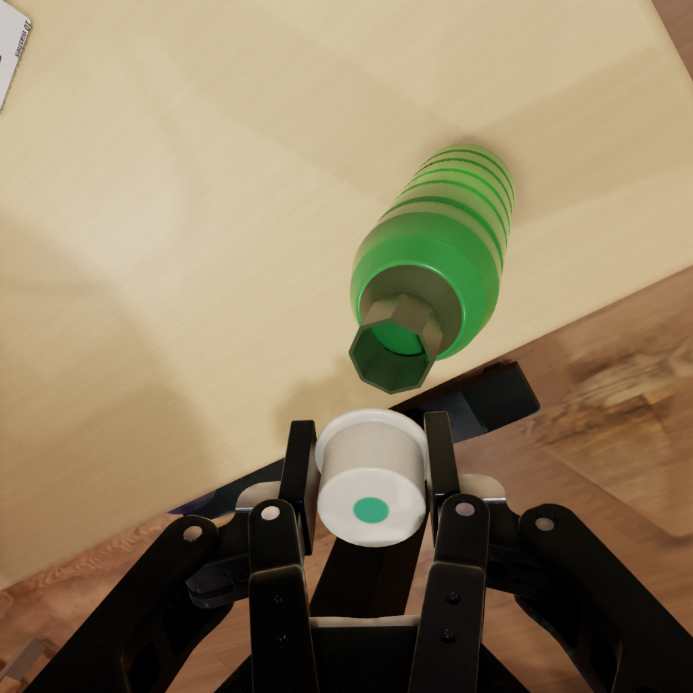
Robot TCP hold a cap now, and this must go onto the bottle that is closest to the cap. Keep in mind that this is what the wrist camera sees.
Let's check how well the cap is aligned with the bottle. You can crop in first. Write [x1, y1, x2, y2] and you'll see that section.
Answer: [170, 230, 490, 550]
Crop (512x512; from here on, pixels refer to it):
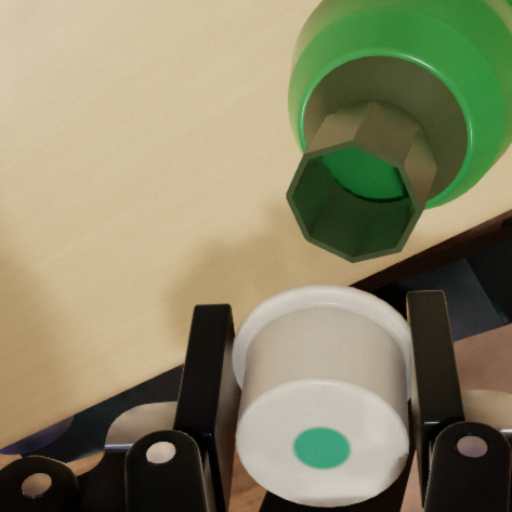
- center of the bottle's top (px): (352, 203)
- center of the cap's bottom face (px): (326, 358)
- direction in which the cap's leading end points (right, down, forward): [0.07, -0.52, 0.85]
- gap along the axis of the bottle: 31.0 mm
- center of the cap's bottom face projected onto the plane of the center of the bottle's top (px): (360, 271)
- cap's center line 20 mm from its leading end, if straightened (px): (298, 427)
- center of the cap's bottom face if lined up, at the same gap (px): (315, 284)
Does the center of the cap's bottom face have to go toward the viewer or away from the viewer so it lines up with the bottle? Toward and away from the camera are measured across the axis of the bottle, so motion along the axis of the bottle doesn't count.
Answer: toward
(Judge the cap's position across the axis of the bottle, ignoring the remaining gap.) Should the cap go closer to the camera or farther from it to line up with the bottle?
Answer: Closer
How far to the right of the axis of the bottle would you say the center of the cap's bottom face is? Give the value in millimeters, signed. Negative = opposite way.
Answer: 7.2
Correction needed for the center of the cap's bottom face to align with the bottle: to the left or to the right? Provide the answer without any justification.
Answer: left
